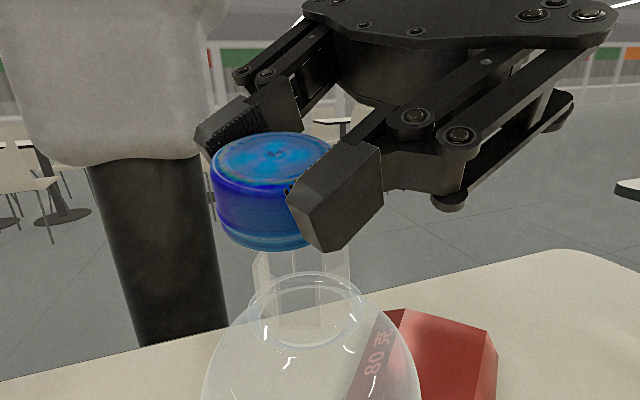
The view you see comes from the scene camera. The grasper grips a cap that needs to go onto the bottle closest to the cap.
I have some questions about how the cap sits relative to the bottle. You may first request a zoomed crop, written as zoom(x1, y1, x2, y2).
zoom(150, 130, 370, 350)
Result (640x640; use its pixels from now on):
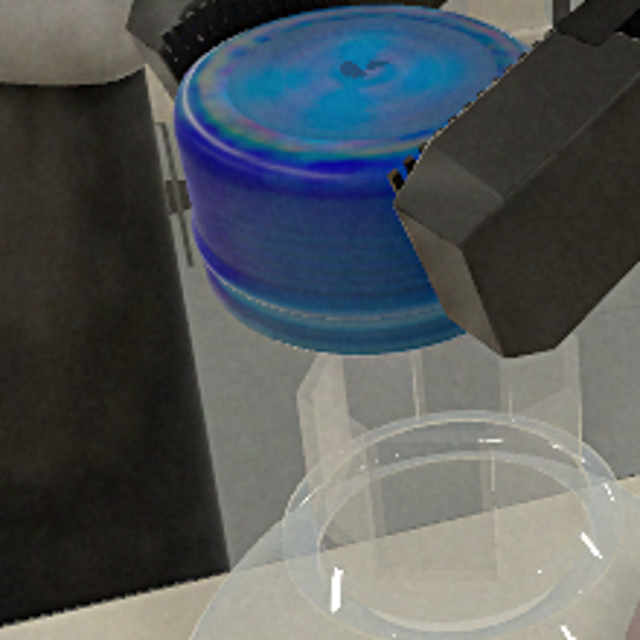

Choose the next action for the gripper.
Swing the cap's top 17 degrees to the far side, pivoting on its bottom. Shift the cap 4.8 mm right and 6.4 mm to the near side. Then guide it straight on.
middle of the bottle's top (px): x=443, y=363
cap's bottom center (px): x=380, y=237
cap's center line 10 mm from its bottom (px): x=371, y=145
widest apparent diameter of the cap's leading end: 342 px
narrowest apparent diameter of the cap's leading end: 210 px
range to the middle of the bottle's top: 7.9 cm
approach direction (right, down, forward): [0.05, 0.95, 0.32]
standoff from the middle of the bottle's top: 10.3 mm
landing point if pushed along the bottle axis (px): x=389, y=336
